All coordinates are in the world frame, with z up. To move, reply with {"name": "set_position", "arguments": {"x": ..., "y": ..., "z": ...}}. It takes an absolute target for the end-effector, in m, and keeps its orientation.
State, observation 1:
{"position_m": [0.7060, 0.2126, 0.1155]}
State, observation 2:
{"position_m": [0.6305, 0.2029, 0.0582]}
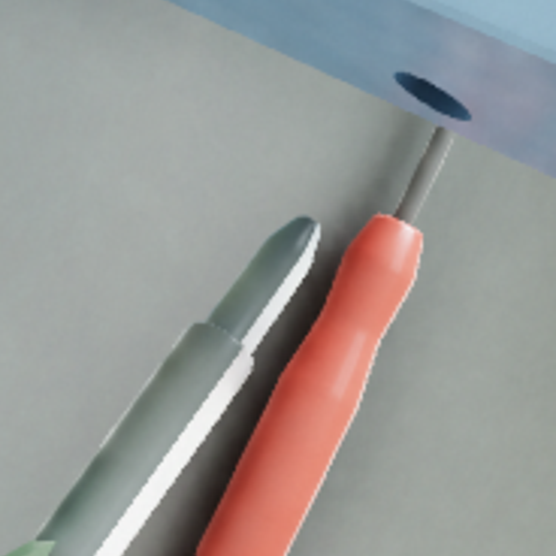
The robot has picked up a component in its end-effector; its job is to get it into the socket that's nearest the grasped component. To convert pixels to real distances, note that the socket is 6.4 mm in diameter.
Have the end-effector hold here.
{"name": "set_position", "arguments": {"x": 0.6305, "y": 0.2029, "z": 0.0582}}
